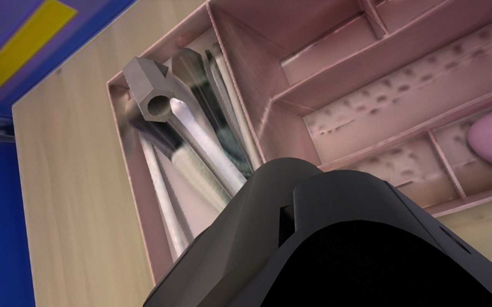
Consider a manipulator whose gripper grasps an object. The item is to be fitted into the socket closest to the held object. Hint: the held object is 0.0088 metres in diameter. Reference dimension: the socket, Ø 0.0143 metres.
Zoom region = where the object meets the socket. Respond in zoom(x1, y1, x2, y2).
zoom(120, 50, 220, 150)
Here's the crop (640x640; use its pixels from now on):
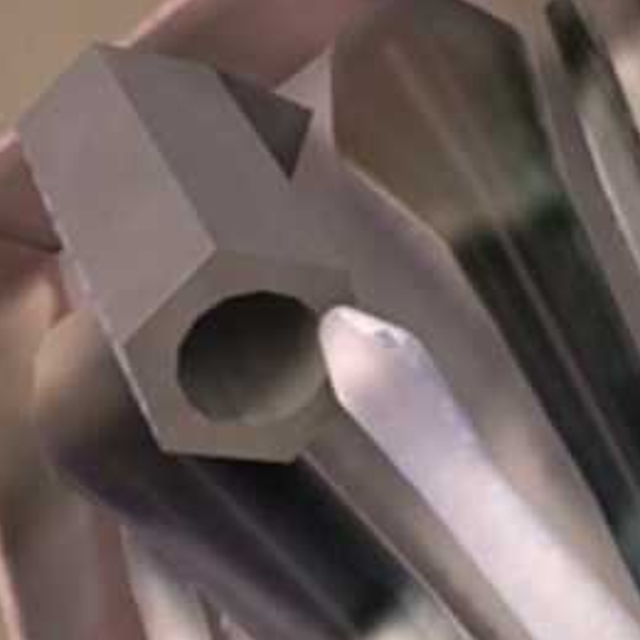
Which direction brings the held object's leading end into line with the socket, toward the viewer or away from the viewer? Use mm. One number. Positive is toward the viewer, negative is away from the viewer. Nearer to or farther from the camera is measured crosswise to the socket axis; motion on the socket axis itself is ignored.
-1.1
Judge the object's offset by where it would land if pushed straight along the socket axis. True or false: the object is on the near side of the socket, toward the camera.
True
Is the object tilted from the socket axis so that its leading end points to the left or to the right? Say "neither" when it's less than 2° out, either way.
left
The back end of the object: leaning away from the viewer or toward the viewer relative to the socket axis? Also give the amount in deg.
away, 9°
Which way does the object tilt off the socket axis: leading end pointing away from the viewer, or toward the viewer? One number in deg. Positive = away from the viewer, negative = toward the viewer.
-9
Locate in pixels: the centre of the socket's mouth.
(254, 360)
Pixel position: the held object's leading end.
(338, 324)
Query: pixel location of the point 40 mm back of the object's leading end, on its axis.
(559, 598)
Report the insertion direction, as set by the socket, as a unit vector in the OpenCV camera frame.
[-0.47, -0.60, 0.65]
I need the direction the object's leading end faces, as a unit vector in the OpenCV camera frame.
[-0.57, -0.64, 0.52]
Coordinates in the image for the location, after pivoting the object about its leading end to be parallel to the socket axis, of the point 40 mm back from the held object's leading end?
(500, 572)
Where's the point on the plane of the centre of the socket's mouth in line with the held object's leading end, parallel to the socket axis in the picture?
(328, 308)
